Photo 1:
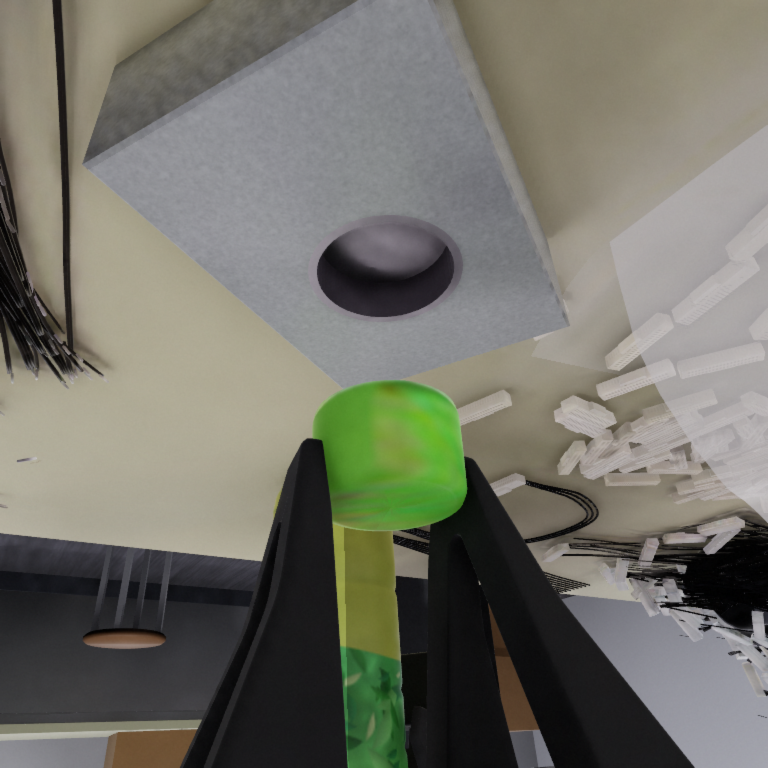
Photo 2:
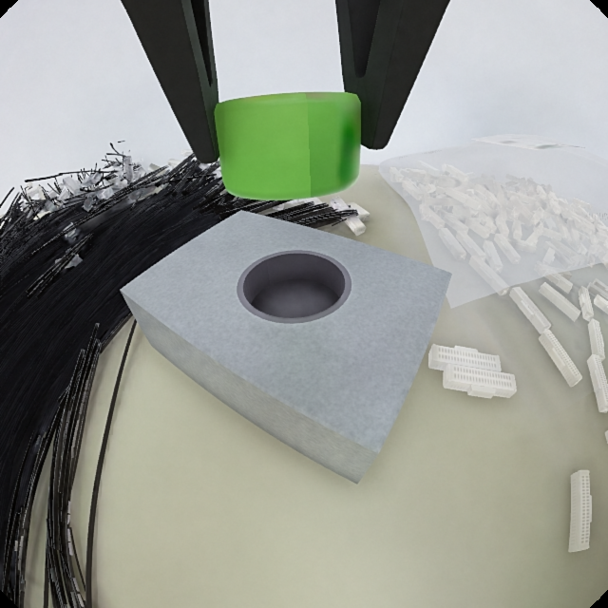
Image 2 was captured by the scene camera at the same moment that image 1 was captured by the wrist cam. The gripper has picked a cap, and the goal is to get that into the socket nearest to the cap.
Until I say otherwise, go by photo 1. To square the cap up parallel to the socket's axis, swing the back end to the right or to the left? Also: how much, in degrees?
0 deg
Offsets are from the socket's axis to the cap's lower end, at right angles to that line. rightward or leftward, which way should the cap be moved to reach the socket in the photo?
rightward
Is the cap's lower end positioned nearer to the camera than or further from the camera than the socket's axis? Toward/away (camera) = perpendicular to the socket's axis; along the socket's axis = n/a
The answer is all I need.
further
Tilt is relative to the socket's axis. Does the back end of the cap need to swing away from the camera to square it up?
Yes
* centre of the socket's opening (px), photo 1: (385, 274)
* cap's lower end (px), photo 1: (385, 419)
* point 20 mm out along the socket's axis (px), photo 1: (390, 345)
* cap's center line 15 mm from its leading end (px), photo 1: (389, 486)
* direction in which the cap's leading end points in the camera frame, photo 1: [-0.05, -0.83, 0.55]
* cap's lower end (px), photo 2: (291, 177)
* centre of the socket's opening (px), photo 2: (293, 281)
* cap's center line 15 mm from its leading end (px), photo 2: (287, 111)
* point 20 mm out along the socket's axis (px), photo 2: (289, 222)
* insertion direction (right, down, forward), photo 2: [0.03, 0.73, 0.68]
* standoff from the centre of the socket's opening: 35 mm
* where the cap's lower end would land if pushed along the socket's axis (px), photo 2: (298, 293)
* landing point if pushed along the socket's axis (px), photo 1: (378, 291)
